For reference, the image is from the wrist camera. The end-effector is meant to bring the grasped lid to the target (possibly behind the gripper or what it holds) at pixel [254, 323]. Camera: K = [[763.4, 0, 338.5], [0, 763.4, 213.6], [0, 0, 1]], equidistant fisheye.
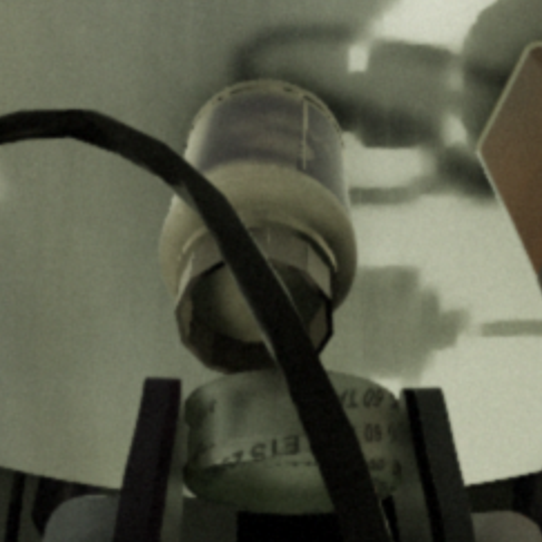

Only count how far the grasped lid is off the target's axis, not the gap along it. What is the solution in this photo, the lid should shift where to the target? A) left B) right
A
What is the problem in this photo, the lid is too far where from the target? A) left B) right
B
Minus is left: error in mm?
8 mm
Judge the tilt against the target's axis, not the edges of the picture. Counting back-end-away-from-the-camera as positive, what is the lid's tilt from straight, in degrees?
23 degrees
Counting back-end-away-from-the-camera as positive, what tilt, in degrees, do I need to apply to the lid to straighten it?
-23 degrees
